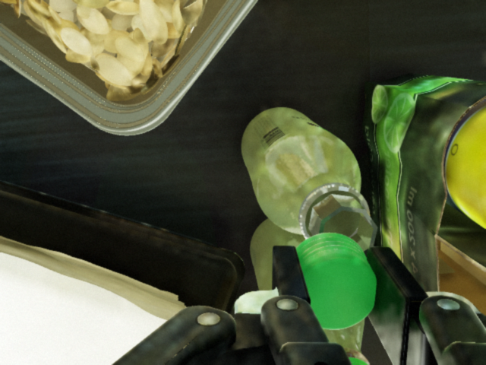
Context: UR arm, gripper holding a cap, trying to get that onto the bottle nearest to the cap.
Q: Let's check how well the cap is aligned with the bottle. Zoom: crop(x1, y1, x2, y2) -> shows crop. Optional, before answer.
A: crop(230, 150, 420, 340)
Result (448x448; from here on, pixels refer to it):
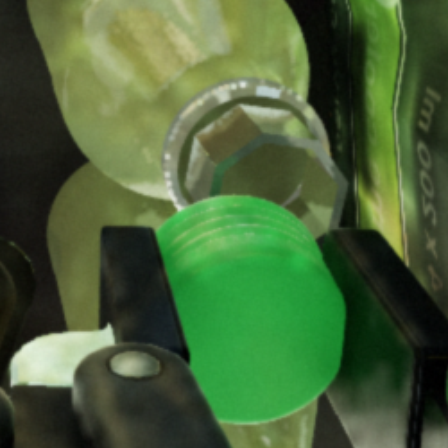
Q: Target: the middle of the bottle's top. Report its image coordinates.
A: (276, 201)
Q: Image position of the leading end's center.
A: (226, 275)
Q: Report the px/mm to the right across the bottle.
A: 7.1
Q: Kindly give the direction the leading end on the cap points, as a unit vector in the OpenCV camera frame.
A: [-0.02, -0.30, 0.95]
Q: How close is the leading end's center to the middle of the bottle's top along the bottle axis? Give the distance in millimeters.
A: 2.5 mm
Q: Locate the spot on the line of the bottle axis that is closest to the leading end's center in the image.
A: (281, 208)
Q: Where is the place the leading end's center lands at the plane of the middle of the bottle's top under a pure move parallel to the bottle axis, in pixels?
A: (222, 268)
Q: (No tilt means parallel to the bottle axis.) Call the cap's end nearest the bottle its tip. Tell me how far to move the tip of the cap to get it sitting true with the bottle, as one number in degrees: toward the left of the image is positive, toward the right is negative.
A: 3°
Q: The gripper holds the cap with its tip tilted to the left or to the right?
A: The tip is tilted to the right.
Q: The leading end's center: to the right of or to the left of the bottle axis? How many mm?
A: 7.2 mm left
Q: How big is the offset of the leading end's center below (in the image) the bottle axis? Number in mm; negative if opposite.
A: 9.8
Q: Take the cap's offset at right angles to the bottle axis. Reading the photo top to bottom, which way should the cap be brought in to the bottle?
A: Toward the top
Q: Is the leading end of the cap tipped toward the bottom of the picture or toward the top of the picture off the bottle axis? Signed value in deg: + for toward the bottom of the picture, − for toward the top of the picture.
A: -3
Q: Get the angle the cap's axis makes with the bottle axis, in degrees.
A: 4
